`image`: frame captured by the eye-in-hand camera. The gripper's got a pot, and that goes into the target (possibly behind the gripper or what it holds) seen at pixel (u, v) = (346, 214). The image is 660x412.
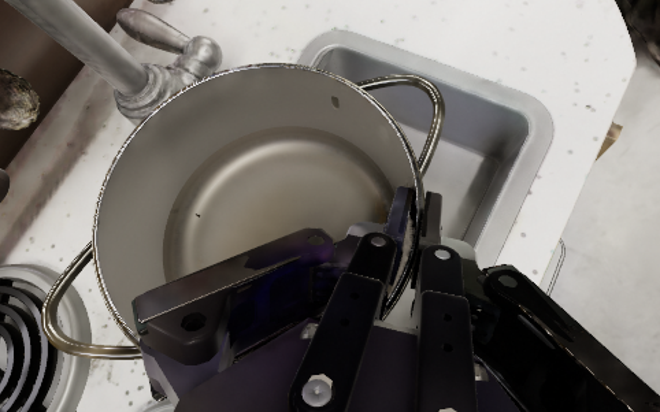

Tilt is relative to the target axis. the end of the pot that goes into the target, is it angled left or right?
left

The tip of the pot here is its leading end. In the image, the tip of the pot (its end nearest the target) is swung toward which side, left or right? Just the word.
left

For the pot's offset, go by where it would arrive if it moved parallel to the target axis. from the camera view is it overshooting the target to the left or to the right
to the left

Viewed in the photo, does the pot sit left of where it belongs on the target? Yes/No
Yes

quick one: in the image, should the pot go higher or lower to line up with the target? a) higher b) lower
a

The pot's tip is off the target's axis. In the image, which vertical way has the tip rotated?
Down
